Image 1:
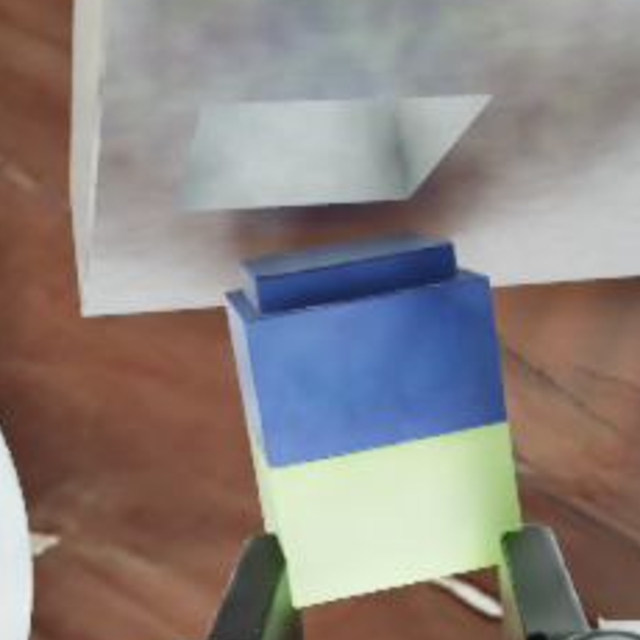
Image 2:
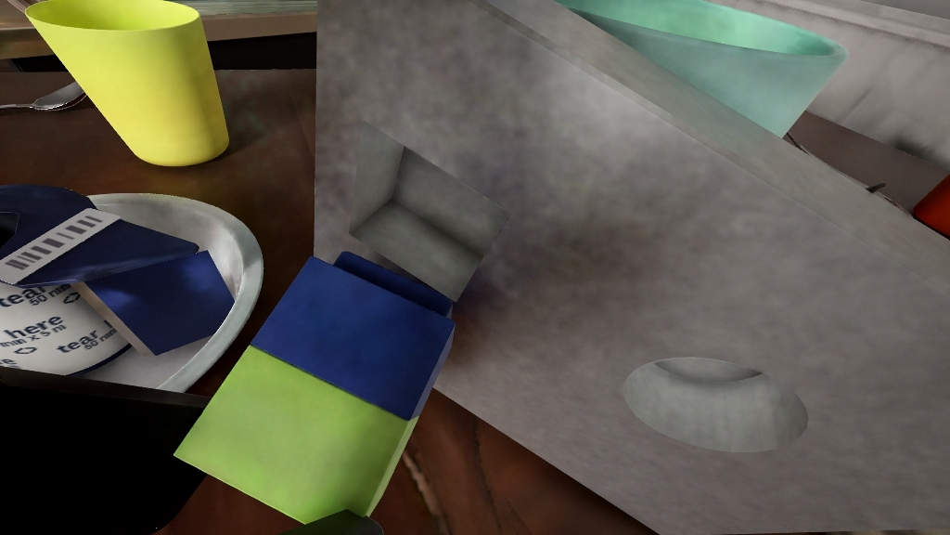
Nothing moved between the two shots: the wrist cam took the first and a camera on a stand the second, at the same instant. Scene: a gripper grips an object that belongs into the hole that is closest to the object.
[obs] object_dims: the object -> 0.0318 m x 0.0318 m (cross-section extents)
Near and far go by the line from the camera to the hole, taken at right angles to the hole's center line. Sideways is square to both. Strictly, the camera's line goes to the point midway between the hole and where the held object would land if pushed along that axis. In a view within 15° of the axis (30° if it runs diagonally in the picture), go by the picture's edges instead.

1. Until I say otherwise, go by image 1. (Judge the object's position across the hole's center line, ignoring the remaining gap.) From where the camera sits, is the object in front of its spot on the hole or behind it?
behind
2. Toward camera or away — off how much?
14 mm away from the camera.
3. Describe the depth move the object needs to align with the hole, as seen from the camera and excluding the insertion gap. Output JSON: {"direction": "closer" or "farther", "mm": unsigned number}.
{"direction": "closer", "mm": 14}
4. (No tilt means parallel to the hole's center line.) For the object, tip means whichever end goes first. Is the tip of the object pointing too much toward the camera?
Yes
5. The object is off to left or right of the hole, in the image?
Right
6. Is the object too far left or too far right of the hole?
right
